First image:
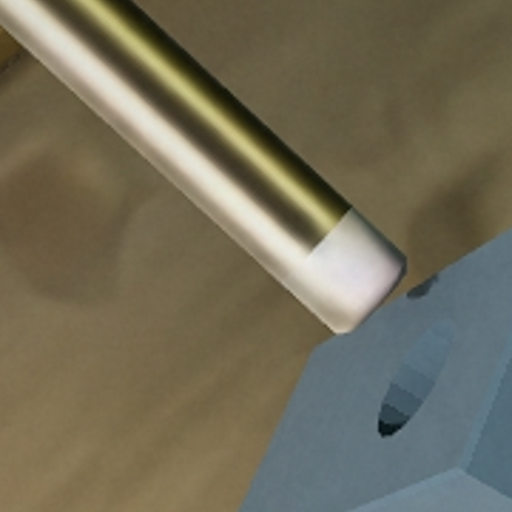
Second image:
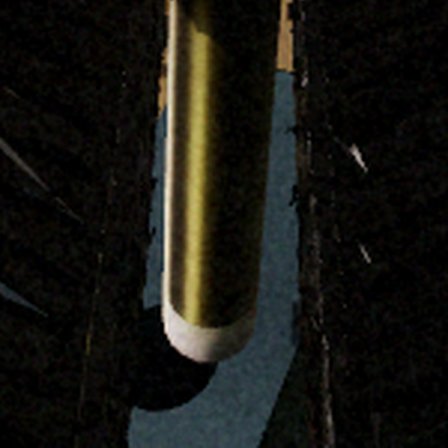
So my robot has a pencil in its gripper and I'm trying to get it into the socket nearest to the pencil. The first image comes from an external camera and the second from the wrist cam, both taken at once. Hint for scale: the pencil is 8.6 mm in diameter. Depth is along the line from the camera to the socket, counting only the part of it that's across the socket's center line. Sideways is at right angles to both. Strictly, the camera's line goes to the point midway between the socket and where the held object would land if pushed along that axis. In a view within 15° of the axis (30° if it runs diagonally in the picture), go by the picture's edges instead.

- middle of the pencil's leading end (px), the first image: (378, 300)
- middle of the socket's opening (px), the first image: (415, 376)
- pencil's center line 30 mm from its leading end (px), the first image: (107, 49)
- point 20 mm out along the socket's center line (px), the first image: (203, 251)
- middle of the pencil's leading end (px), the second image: (209, 321)
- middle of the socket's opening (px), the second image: (164, 355)
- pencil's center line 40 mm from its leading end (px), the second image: (222, 68)
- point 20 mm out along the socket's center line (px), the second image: (112, 234)
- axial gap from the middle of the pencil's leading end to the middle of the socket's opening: 4.9 mm
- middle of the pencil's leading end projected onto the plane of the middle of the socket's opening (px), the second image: (220, 350)
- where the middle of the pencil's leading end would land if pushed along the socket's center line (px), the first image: (427, 330)
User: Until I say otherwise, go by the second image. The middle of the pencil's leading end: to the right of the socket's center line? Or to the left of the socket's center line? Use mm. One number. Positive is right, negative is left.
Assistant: 5.0
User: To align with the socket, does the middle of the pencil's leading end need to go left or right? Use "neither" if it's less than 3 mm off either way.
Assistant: left
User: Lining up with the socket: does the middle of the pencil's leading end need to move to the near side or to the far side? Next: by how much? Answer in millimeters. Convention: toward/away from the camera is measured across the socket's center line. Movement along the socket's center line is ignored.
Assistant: far side, 2.1 mm
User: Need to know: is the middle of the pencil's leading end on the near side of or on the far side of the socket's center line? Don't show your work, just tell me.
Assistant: near side
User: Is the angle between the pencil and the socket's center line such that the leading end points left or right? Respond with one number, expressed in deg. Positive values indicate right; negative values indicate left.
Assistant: -12
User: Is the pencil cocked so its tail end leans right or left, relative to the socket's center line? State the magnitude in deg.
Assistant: right, 12 degrees
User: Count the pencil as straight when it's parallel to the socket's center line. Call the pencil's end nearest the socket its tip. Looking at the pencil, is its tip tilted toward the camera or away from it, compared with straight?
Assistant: away
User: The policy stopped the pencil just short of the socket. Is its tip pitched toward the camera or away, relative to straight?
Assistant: Its tip is pitched away from the camera.
